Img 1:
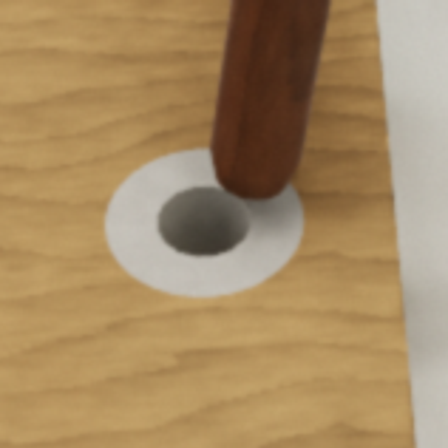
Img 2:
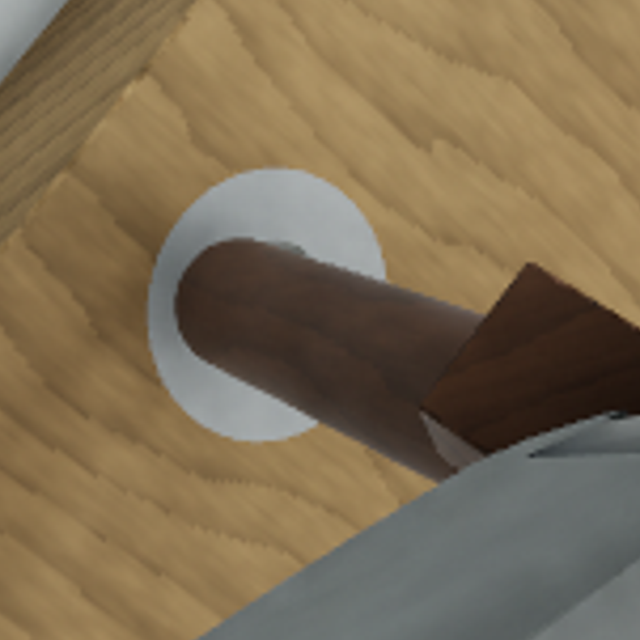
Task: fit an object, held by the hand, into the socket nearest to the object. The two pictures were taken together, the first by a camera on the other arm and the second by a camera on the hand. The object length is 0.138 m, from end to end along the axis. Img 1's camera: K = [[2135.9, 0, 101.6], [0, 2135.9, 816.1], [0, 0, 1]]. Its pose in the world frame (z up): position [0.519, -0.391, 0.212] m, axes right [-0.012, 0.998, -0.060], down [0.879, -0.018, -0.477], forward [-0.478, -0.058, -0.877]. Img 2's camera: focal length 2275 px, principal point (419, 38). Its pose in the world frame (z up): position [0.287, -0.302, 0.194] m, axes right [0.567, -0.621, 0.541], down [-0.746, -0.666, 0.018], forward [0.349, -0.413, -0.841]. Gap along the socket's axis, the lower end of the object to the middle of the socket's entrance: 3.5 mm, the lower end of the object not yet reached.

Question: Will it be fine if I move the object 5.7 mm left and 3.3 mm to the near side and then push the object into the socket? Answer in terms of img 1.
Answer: Not yet. Swing the object's rear end 8° left and 7° to the near side, pivoting on its leading end. Then make that move, and push it straight in.
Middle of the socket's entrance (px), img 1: (204, 221)
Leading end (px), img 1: (251, 178)
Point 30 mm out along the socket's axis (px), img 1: (199, 21)
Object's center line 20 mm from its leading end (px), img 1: (275, 31)
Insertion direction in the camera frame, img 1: [0.06, 0.48, 0.88]
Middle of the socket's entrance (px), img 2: (270, 304)
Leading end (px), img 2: (224, 297)
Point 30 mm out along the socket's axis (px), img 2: (460, 350)
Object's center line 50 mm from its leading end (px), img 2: (453, 394)
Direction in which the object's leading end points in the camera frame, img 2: [-0.37, -0.02, 0.93]
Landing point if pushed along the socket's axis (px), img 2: (205, 293)
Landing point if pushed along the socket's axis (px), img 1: (251, 199)
